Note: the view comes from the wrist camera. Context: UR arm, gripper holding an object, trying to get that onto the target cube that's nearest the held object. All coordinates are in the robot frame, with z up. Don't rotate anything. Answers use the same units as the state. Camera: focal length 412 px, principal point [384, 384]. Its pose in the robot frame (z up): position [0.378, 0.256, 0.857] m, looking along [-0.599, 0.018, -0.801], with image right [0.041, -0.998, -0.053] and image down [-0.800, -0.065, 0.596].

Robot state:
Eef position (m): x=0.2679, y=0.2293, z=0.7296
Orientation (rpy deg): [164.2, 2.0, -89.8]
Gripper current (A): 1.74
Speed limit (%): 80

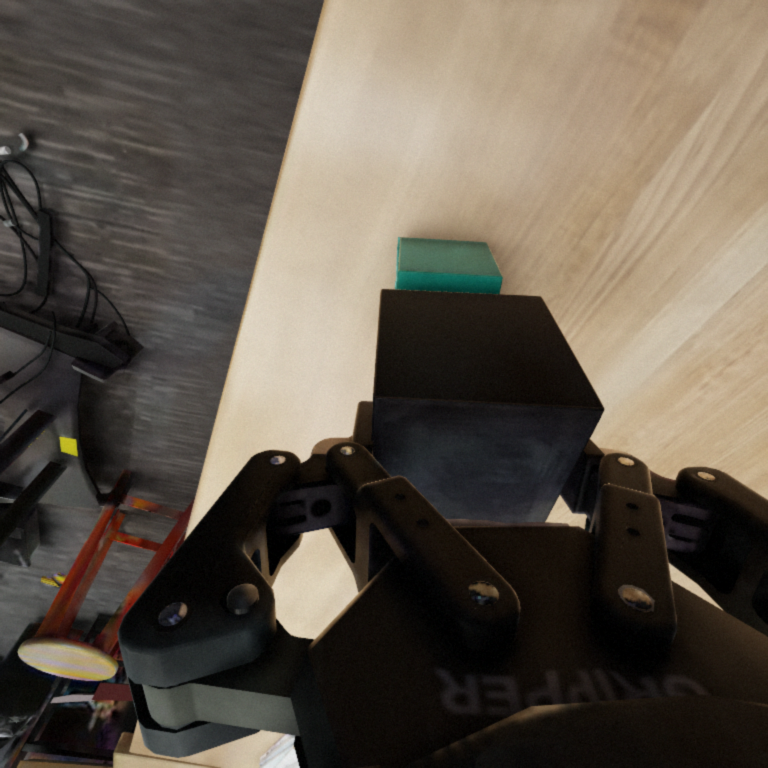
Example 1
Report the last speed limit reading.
80%
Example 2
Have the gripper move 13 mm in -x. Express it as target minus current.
x=-0.0130, y=0.0000, z=0.0000
